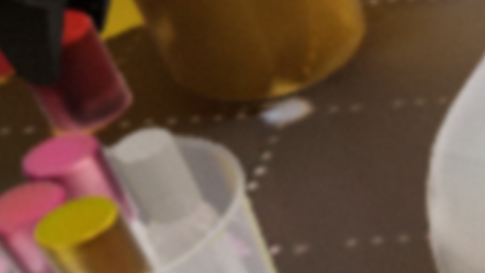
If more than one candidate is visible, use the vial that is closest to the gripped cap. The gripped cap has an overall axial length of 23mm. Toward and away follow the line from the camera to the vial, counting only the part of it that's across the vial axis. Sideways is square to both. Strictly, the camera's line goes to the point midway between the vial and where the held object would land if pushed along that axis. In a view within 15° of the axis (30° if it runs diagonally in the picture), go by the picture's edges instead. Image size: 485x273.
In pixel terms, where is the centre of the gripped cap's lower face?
[91, 109]
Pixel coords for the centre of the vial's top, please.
[142, 144]
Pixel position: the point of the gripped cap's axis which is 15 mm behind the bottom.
[63, 58]
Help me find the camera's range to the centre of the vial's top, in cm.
33.3 cm
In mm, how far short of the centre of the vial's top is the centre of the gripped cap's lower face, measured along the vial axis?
13.1 mm
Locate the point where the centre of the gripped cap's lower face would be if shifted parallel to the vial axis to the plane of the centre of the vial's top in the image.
[114, 150]
